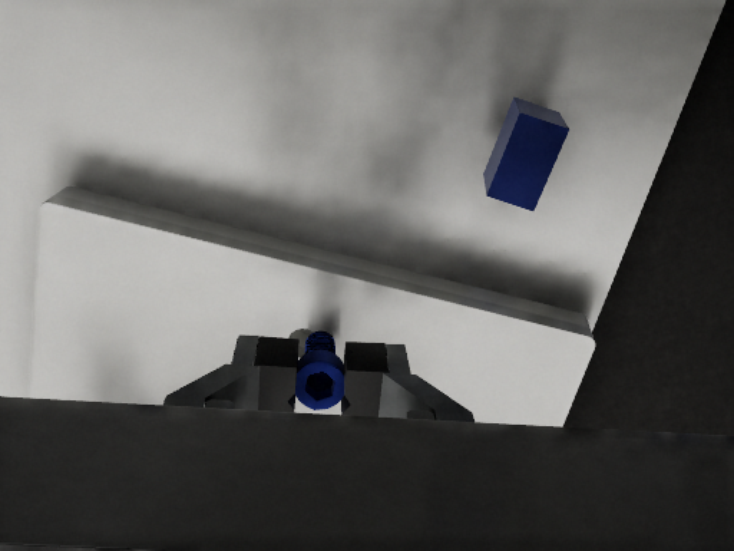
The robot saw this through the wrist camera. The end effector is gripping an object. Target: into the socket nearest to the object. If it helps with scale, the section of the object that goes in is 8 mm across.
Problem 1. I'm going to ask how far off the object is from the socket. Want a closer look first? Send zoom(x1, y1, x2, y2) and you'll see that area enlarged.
zoom(220, 290, 370, 440)
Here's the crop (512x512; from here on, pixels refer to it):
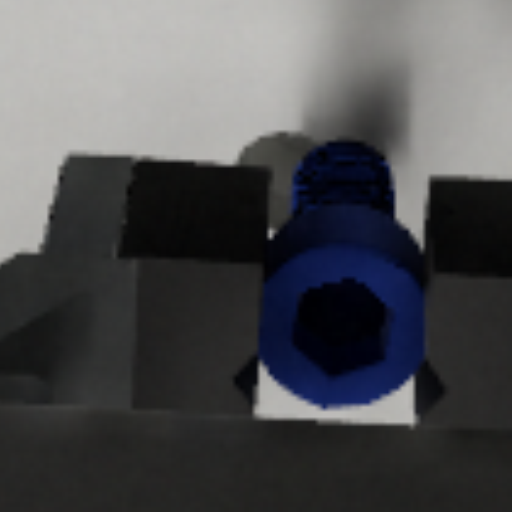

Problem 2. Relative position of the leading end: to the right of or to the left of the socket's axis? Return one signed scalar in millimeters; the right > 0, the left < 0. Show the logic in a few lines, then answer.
Leading end at (343, 184), socket at (288, 183)
Gap along the axis ≈ 2.5 mm
Pushed straight in, it lands at (347, 169)
Its miss has a component of 52.6 px to the right
Scale that way ≈ 12.47 px/mm
Offset = 52.6 / 12.47 = 4.2 mm
So: 4.2

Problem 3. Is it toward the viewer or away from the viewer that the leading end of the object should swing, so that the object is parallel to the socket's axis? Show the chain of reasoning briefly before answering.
Leading end at (343, 184)
20 mm back along its center line: (342, 281)
If it were straight, that would be at (303, 319)
The difference has a component of 44.2 px toward the viewer
At about 11.76 px/mm, that's 44.2 / 11.76 = 3.8 mm
Its rear end leans asin(3.8 / 20) = 11° that way, so its leading end points away from the viewer
So: toward

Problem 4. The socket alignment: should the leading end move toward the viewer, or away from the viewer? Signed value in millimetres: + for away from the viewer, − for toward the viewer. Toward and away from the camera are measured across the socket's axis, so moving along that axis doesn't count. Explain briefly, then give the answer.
Leading end at (343, 184), socket at (288, 183)
Gap along the axis ≈ 2.5 mm
Pushed straight in, it lands at (347, 169)
Its miss has a component of 30.5 px toward the viewer
Scale that way ≈ 10.81 px/mm
Offset = 30.5 / 10.81 = 2.8 mm
So: 2.8

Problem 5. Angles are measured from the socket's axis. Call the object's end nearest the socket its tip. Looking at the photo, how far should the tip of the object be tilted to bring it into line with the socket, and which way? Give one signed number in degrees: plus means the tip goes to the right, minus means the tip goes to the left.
5°

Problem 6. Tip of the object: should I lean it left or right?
Right.

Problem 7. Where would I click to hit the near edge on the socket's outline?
(302, 136)

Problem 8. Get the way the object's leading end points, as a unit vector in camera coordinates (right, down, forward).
[-0.05, -0.26, 0.96]
